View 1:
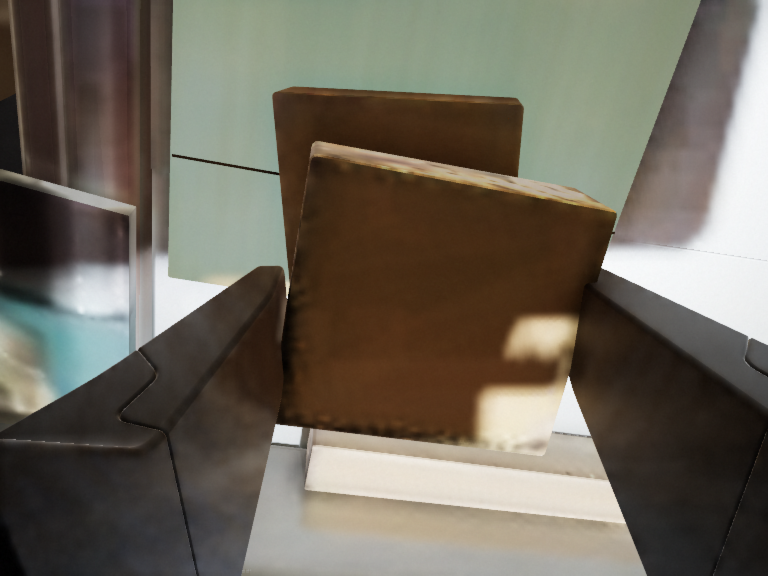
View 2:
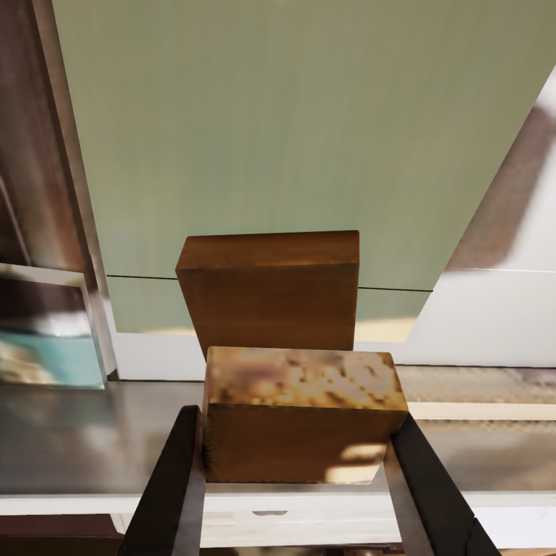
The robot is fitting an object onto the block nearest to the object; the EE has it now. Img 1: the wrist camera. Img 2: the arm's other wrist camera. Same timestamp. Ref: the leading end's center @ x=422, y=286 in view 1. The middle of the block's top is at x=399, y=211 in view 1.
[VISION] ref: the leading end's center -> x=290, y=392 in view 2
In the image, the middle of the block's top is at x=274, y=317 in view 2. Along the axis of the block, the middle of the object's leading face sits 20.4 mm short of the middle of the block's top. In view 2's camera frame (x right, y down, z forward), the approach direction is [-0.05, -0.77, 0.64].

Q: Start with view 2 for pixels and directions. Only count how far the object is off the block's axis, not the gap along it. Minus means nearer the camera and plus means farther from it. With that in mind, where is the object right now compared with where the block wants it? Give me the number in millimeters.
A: +5.7 mm
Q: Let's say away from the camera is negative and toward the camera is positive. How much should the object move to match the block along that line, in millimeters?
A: +5.7 mm
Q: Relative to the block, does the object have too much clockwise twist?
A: Yes.
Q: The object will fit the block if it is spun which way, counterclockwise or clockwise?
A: counterclockwise
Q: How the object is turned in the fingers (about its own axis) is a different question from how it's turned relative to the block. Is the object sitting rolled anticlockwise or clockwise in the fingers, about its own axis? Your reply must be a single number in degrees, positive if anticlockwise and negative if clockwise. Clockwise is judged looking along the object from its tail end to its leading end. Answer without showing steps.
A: -11
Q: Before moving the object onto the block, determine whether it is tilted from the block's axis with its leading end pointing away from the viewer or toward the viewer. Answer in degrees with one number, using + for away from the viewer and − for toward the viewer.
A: 0
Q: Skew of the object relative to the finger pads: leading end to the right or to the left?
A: right
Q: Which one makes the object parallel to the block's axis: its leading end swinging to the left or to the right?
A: left
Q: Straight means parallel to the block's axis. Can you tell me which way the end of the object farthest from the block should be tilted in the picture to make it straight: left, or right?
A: Right
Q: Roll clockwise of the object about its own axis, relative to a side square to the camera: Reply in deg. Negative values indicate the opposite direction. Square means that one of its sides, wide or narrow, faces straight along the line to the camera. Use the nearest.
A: +10
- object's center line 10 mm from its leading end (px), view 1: x=425, y=316
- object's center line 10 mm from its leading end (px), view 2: x=291, y=428
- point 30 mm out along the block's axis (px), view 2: x=280, y=418
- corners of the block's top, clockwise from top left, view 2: x=173, y=270, x=362, y=254, x=354, y=355, x=205, y=367
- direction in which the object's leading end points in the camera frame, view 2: [-0.03, -0.77, 0.64]
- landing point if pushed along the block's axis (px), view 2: x=285, y=328
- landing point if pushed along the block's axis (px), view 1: x=413, y=237
